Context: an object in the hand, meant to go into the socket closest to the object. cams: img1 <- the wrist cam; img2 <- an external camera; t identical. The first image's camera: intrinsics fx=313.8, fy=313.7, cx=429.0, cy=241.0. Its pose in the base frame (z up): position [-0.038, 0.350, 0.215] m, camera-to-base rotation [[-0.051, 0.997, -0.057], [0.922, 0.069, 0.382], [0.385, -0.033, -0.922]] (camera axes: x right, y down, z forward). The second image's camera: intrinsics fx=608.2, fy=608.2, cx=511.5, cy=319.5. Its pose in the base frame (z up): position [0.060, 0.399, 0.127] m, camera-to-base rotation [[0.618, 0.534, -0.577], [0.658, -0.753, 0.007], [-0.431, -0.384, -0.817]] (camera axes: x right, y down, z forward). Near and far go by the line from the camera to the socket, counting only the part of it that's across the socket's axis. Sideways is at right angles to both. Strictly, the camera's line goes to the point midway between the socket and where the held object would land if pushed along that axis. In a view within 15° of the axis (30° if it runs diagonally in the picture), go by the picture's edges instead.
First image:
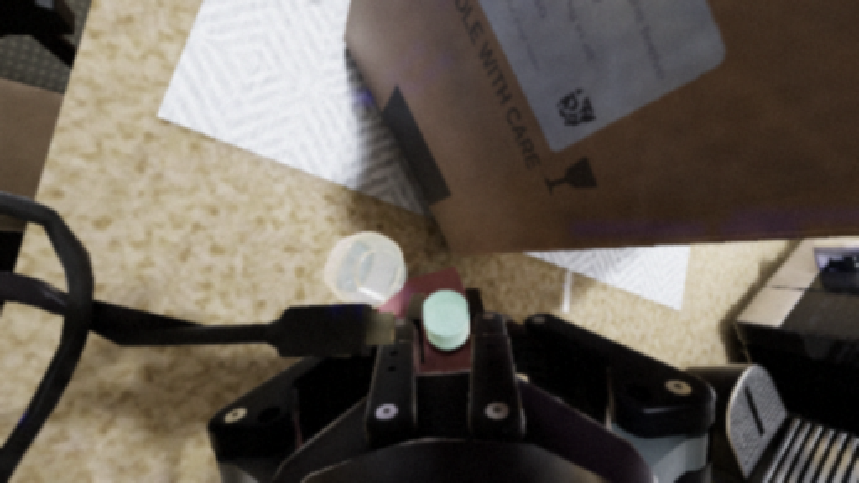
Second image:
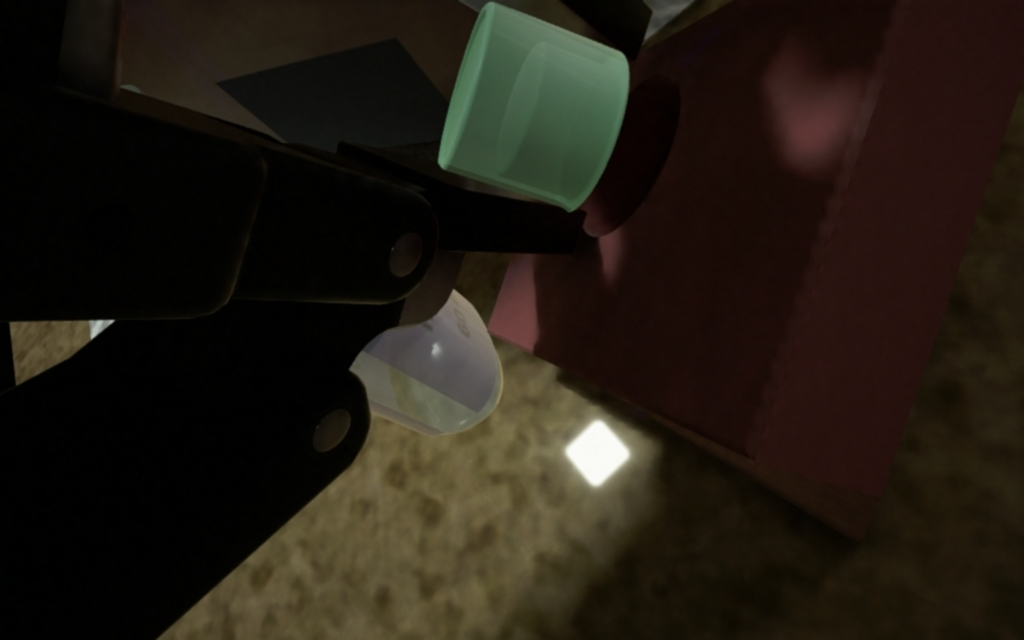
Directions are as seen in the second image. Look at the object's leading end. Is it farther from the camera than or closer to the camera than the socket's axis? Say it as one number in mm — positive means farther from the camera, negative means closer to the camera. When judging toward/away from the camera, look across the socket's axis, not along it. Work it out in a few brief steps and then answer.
The second image: leading end at [590, 135], socket at [624, 156]
The first image: leading end at [447, 327], socket at [446, 331]
Let g be the gap along the axis, d the offset away from the second image's camera, and s the offset downward in the second image
s ≈ -0.6 mm
In the second image it looks 6.0 mm out along the axis: 0.91 g + 0.41 d = 6.0
In the first image it looks 1.9 mm out along the axis: 0.31 g + 0.95 d - 0.09 s = 1.9
Solving: g = 6.7 mm, d = -0.2 mm
Answer: -0.2
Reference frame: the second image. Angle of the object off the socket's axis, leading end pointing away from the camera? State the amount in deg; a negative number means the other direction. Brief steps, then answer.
If it were straight, the object would be seen about 70° from end-on
It's seen about 72° from end-on
Its tail end leans 72 - 70 = 2° farther from the camera, so its leading end points closer to the camera
Answer: -2
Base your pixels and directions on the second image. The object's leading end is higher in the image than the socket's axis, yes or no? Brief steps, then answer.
Leading end at [590, 135], socket at [624, 156]
Gap along the axis ≈ 6.6 mm
Pushed straight in, it lands at [626, 152]
Its miss has a component of 4.4 px up in the image
Scale that way ≈ 6.77 px/mm
Offset = 4.4 / 6.77 = 0.6 mm
Answer: Yes
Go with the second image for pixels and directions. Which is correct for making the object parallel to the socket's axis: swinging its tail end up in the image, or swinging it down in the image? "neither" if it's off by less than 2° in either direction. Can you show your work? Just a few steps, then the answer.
Leading end at [590, 135]
20 mm back along its center line: [464, 91]
If it were straight, that would be at [469, 78]
The difference has a component of 13.6 px down in the image
At about 7.45 px/mm, that's 13.6 / 7.45 = 1.8 mm
Its tail end leans asin(1.8 / 20) = 5° that way, so its leading end points up in the image
Answer: Up
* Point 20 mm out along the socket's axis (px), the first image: [447, 318]
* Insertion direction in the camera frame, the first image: [0.01, 0.56, 0.83]
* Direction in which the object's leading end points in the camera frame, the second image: [0.93, 0.24, 0.27]
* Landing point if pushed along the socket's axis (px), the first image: [447, 331]
